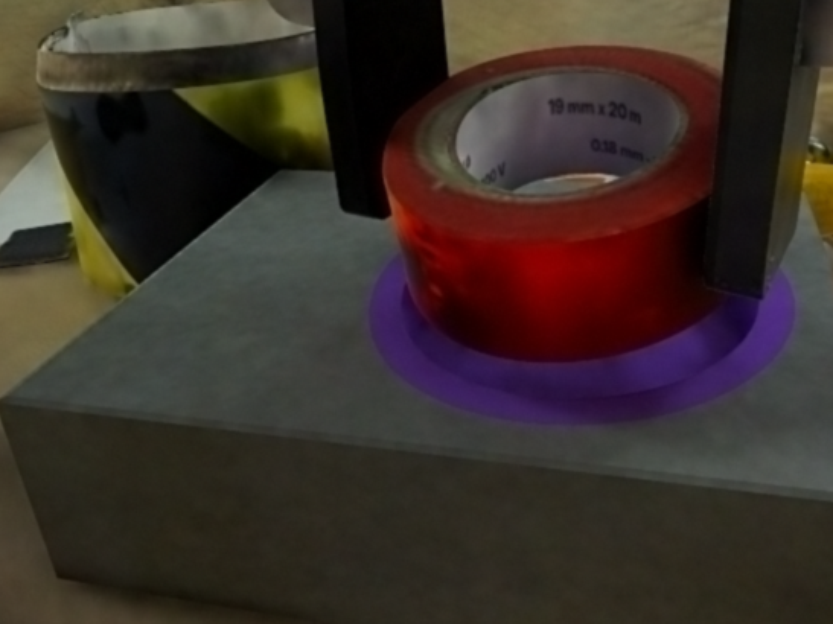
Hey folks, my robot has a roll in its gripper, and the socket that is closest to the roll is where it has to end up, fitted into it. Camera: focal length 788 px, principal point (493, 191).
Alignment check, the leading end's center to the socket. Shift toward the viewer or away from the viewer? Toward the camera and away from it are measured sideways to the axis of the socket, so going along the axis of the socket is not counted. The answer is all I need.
away
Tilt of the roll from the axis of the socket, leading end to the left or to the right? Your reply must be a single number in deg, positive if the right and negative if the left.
4.9
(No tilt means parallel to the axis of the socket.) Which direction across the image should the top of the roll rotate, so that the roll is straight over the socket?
Right
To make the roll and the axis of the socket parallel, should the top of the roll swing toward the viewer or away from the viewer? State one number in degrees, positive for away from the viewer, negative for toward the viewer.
10.6
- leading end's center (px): (573, 234)
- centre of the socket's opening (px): (572, 283)
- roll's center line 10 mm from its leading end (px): (566, 176)
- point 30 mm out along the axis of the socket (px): (571, 97)
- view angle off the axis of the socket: 60.1°
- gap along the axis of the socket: 11 mm
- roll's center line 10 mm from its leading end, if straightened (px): (572, 170)
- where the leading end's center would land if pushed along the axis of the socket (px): (573, 298)
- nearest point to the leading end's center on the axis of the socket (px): (572, 221)
